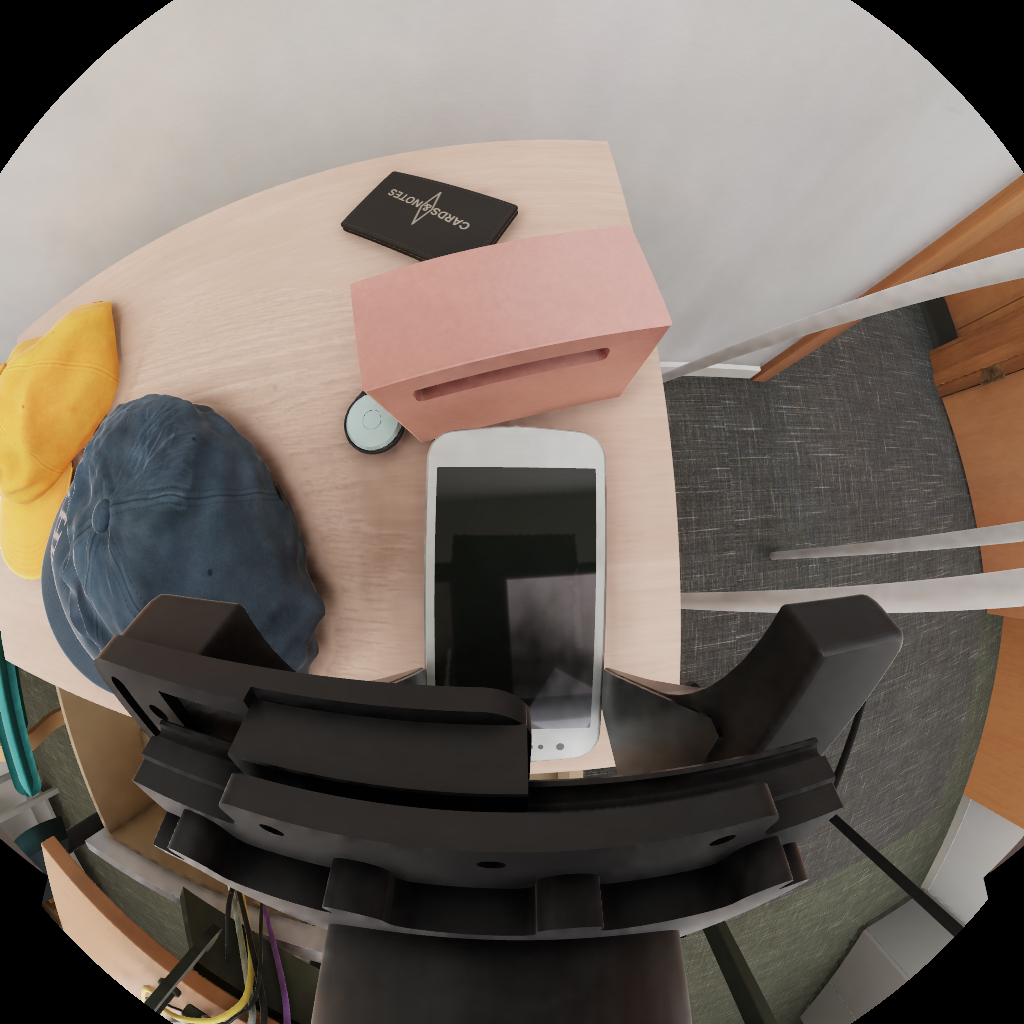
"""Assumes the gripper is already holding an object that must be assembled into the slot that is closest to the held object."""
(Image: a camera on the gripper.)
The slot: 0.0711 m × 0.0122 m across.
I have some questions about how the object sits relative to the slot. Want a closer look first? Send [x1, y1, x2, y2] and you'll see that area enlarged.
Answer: [240, 310, 730, 800]
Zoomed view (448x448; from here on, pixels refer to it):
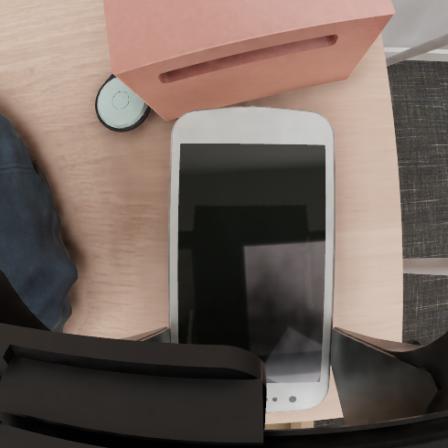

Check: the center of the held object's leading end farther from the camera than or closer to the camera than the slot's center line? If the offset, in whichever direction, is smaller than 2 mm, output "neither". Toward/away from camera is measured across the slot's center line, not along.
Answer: Farther

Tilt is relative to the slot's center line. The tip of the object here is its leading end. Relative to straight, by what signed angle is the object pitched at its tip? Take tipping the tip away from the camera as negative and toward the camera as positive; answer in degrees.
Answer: -3°

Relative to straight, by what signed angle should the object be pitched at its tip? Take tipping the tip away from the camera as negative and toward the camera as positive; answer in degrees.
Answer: +3°

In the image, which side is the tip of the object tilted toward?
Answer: Right

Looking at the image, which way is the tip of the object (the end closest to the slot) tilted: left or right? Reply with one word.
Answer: right

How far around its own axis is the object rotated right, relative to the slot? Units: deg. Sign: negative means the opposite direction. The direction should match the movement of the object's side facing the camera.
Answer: 1
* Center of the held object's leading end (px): (253,106)
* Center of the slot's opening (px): (249,57)
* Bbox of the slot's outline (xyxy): [158, 35, 338, 81]
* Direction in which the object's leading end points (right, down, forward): [0.01, -1.00, 0.09]
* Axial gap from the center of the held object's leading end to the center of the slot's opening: 15 mm
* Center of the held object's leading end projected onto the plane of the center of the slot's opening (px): (244,73)
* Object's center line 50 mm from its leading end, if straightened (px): (281,224)
